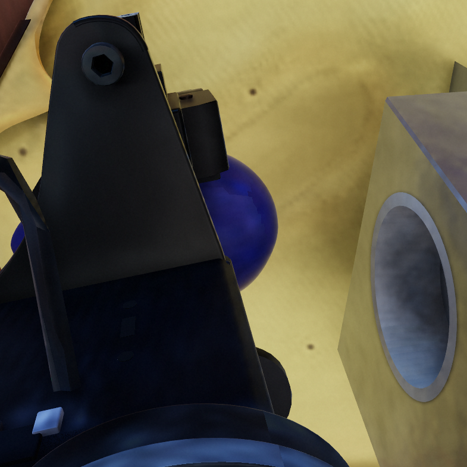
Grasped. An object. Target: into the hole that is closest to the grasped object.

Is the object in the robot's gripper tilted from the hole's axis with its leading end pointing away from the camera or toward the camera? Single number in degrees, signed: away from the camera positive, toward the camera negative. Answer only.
-1
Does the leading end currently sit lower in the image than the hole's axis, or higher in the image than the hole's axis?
higher
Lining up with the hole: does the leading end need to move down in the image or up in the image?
down
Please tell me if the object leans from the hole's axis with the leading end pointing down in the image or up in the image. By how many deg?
up, 1 degree
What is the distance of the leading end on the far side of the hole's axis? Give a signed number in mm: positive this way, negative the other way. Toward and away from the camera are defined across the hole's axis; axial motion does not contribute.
19
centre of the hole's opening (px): (406, 296)
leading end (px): (276, 218)
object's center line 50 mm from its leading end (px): (68, 242)
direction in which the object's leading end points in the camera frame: [0.99, -0.11, 0.13]
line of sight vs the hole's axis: 67 degrees
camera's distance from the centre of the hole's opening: 13.2 cm
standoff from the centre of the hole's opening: 23 mm
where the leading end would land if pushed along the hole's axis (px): (365, 210)
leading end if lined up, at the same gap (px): (304, 309)
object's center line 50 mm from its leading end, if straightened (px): (67, 239)
